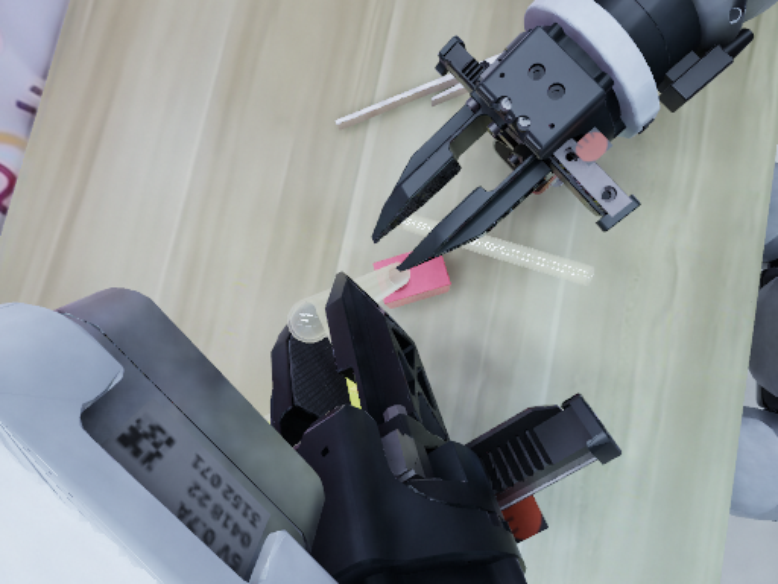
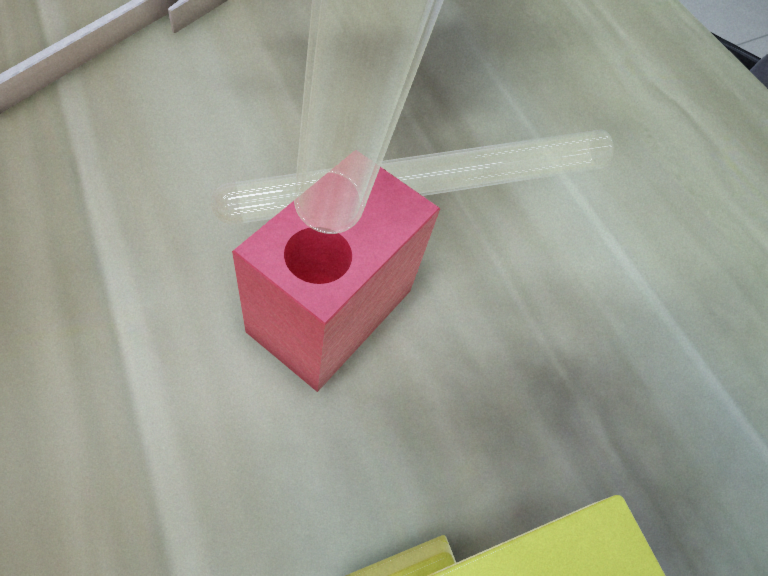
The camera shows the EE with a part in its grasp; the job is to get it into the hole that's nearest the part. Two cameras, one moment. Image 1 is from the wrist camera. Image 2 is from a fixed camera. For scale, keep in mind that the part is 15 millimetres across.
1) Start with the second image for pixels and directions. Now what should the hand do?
Tilt the part's top 3° to the left and 16° further from the camera, pivoting on its leading end. Move the part 0.0015 m to the left and 0.0019 m nearer to the camera. Then push it straight in.
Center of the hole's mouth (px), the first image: [397, 279]
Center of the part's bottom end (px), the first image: [398, 274]
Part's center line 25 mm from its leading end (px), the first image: [390, 278]
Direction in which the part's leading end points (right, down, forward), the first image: [0.21, -0.14, 0.97]
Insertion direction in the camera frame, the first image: [0.10, 0.11, 0.99]
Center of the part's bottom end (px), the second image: [329, 201]
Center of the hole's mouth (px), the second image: [318, 254]
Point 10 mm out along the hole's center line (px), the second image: [320, 230]
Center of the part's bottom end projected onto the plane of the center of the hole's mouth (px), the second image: [325, 248]
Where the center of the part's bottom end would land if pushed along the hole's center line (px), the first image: [400, 278]
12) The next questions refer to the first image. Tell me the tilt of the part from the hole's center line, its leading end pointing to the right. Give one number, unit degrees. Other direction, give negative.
+7
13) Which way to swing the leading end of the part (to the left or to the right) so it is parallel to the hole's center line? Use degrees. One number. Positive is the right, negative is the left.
-7
